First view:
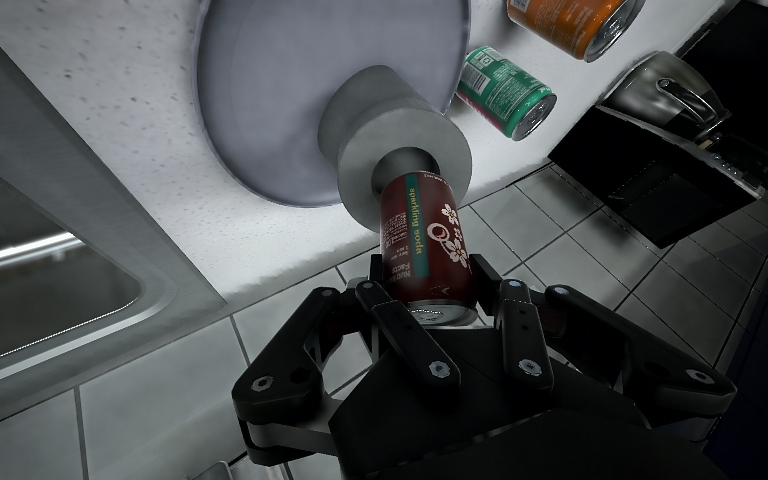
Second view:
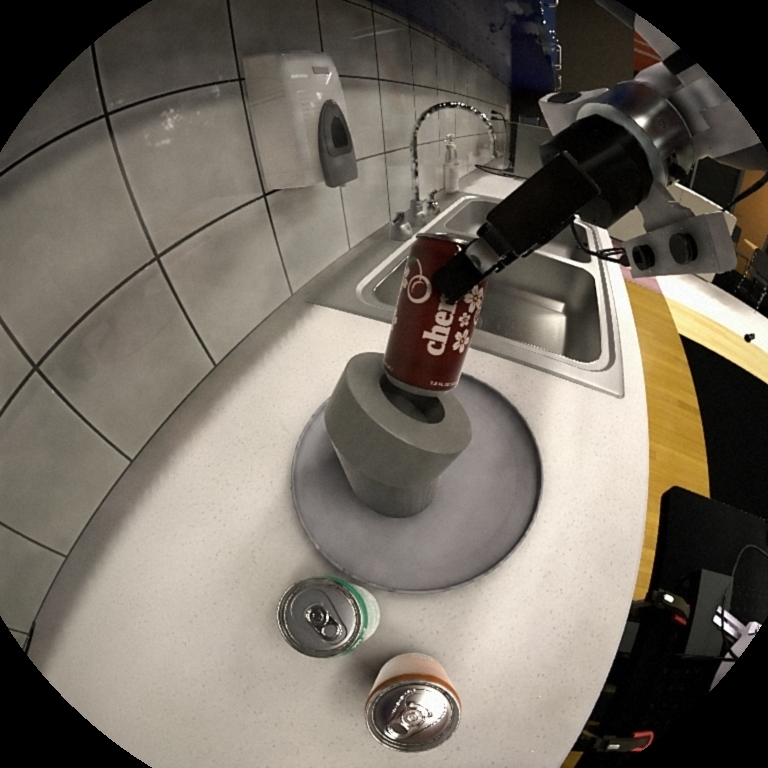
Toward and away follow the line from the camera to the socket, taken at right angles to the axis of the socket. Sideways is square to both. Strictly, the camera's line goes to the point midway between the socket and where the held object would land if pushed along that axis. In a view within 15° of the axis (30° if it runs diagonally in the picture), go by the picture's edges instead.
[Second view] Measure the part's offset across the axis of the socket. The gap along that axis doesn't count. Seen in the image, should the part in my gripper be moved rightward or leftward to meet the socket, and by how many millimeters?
Rightward, 3.1 mm
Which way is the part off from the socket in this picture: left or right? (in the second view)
left
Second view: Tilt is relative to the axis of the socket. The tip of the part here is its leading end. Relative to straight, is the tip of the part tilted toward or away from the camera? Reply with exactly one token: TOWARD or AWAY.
TOWARD
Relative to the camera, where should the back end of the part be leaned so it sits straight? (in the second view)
Toward the camera
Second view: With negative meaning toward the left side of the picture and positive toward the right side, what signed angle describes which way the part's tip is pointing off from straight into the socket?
+17°
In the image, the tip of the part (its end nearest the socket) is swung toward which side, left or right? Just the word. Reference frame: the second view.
right
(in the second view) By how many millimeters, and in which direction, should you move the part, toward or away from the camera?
5.4 mm away from the camera
